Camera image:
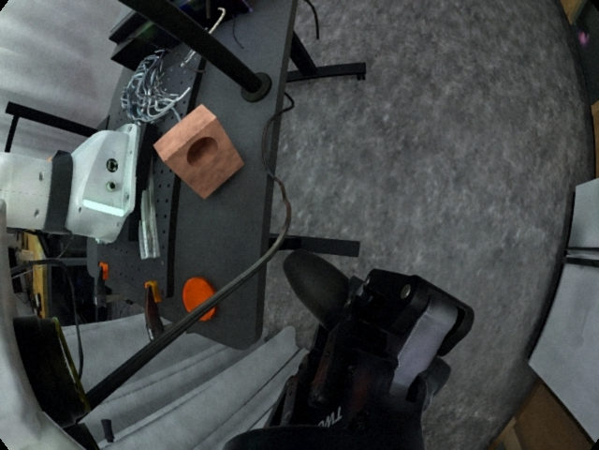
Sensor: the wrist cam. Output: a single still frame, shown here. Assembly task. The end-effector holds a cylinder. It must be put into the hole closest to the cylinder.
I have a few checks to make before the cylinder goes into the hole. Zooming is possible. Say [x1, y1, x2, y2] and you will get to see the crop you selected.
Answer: [130, 110, 380, 360]
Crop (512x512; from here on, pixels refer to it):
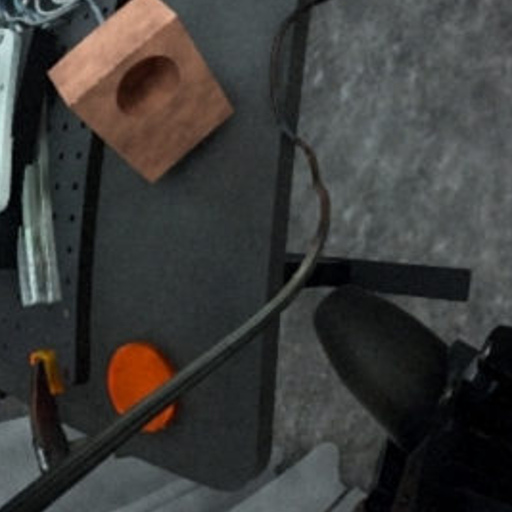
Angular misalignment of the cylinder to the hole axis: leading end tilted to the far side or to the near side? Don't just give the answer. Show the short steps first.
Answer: If it were straight, the cylinder would be seen about 76° from end-on
It's seen about 57° from end-on
Its rear end leans 76 - 57 = 19° to the near side, so its leading end points to the far side
So: Far side
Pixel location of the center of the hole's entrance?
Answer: (148, 87)
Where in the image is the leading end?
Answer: (335, 307)
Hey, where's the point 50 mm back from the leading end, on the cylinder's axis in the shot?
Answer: (416, 388)
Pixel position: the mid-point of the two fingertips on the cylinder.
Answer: (442, 406)
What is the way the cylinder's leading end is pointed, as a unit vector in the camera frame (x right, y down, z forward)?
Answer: [-0.60, -0.53, 0.60]
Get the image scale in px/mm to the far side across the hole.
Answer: 1.2
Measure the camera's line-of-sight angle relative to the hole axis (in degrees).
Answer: 44°
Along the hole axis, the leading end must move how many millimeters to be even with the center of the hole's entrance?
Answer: 163.3 mm
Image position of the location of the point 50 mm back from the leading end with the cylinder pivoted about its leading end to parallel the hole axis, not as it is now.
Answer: (419, 396)
